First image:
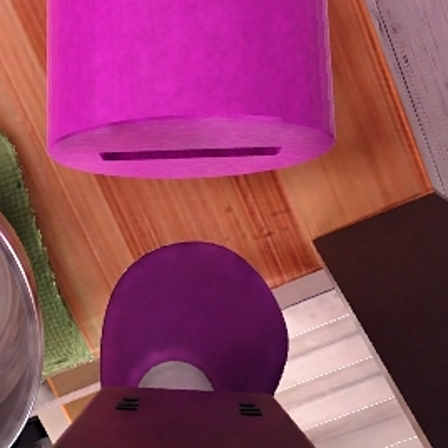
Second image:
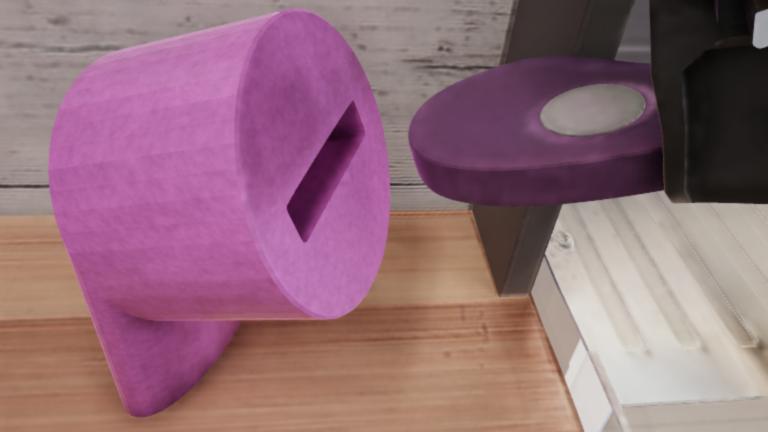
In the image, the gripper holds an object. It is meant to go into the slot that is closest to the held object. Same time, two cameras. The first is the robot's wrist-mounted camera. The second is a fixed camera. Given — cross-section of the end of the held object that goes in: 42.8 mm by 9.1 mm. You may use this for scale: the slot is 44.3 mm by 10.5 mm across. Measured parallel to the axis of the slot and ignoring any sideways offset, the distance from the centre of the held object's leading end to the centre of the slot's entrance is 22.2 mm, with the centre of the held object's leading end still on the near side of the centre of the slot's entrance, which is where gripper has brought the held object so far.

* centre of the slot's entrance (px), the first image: (189,153)
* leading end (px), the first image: (193,241)
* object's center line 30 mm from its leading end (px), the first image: (193,371)
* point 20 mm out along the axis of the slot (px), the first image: (192,234)
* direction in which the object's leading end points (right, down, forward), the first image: [0.01, -0.99, 0.14]
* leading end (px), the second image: (415,136)
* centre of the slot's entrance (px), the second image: (330,165)
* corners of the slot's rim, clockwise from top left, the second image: (352,98), (366,133), (304,245), (284,206)
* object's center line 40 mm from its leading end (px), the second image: (616,114)
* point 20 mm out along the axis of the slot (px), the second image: (412,155)
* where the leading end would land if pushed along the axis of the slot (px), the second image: (324,148)
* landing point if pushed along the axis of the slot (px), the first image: (190,150)

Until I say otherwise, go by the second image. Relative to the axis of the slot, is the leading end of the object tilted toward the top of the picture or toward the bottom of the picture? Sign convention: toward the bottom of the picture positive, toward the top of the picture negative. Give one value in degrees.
-1

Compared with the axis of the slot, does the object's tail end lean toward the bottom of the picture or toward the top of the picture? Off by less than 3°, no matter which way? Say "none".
none

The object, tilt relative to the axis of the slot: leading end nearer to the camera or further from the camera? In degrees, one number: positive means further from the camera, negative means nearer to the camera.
1

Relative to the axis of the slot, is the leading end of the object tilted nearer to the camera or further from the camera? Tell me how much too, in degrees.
further, 1°

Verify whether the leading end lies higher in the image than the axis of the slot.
yes

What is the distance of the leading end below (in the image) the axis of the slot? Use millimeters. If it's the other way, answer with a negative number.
-4.0

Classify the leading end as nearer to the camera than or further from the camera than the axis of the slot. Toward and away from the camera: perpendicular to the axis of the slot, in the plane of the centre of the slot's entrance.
nearer

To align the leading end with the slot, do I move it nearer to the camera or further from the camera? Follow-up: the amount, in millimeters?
further, 2.2 mm

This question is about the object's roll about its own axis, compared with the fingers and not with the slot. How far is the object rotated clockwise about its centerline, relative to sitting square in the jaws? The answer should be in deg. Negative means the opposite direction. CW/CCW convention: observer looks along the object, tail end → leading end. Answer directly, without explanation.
0
